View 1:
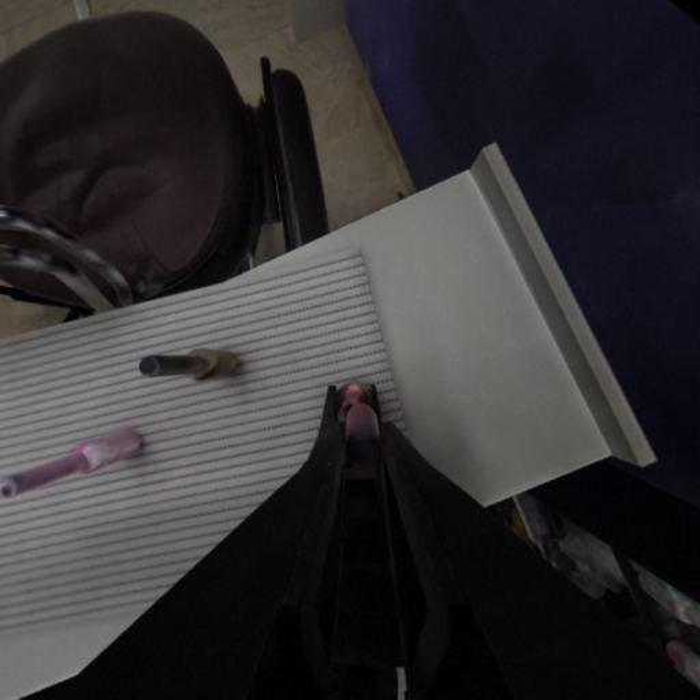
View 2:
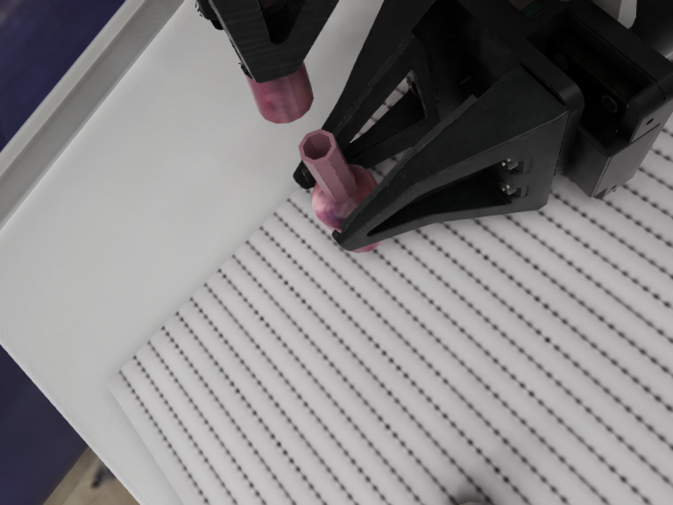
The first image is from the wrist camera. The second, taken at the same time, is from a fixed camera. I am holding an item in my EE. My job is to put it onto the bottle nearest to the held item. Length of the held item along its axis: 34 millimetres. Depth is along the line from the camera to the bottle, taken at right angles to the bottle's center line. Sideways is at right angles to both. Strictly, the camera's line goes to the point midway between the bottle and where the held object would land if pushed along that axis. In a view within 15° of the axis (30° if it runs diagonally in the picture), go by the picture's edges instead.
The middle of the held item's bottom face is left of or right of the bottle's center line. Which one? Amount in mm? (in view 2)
1.3 mm left

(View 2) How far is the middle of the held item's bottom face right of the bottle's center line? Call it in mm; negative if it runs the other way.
-1.3

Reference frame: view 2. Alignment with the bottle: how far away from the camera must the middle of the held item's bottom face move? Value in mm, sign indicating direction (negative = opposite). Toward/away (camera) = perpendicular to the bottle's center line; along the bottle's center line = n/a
-7.2

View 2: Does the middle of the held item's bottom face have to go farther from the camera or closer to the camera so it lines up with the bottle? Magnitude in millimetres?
7.2 mm closer

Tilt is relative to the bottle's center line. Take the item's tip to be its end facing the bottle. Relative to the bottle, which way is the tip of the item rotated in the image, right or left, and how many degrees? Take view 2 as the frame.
Left, 9 degrees

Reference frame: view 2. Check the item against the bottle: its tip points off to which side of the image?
Left
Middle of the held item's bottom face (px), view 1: (361, 417)
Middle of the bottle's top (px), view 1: (349, 412)
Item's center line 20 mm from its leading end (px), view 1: (362, 436)
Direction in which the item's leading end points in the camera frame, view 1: [0.03, -0.12, 0.99]
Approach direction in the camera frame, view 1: [0.05, 0.04, 1.00]
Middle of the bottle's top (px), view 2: (317, 146)
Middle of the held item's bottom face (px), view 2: (286, 103)
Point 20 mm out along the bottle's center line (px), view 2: (294, 108)
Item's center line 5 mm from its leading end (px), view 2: (282, 90)
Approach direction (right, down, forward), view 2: [0.26, 0.31, 0.91]
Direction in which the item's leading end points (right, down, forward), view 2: [0.13, 0.41, 0.90]
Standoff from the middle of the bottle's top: 15.4 mm
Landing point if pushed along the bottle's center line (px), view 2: (303, 132)
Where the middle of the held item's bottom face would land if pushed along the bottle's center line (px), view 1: (361, 410)
